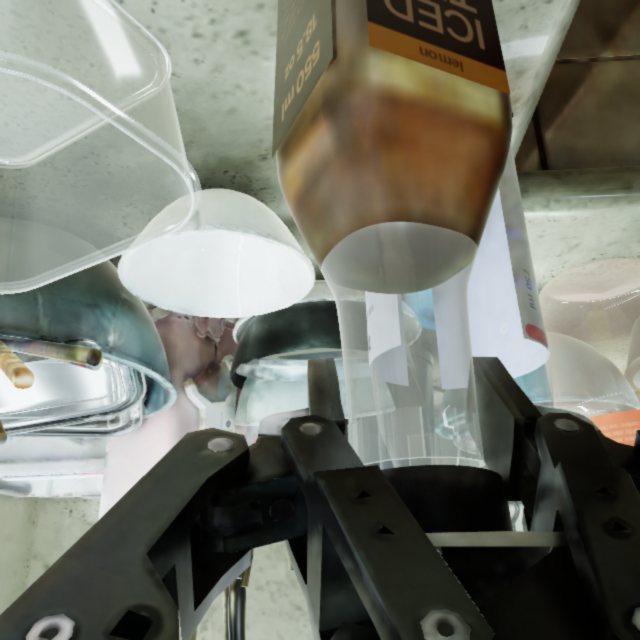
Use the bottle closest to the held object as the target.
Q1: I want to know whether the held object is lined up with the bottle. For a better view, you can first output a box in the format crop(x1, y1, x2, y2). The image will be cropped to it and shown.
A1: crop(300, 270, 610, 580)
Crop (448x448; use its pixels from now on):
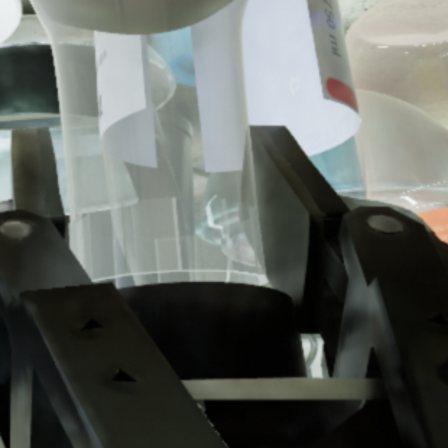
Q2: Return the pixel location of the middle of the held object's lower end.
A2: (169, 312)
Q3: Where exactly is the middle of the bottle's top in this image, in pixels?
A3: (169, 286)
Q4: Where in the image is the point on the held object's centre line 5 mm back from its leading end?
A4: (172, 343)
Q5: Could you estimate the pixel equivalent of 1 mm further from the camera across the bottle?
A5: 0.8
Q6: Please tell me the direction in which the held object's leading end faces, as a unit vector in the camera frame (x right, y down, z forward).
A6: [-0.03, -0.88, 0.47]
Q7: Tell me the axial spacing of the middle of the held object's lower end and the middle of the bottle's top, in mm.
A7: 5.9 mm
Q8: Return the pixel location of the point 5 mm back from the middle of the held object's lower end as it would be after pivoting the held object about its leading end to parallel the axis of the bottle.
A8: (172, 343)
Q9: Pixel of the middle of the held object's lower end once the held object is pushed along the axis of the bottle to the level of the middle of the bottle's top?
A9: (166, 277)
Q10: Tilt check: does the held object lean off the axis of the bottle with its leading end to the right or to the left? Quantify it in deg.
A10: Left, 1 degree
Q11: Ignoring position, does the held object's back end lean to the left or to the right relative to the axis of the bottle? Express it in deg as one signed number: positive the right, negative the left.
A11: +1
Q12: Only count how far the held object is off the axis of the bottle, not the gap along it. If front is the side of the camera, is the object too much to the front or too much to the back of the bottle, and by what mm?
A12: Too much to the front, 10.8 mm.
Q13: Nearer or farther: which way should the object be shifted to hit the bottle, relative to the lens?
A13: Farther
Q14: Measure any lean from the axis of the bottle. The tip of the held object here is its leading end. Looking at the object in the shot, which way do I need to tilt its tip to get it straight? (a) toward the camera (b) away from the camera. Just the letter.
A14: a
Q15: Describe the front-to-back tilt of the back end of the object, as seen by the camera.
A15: Leaning toward the camera
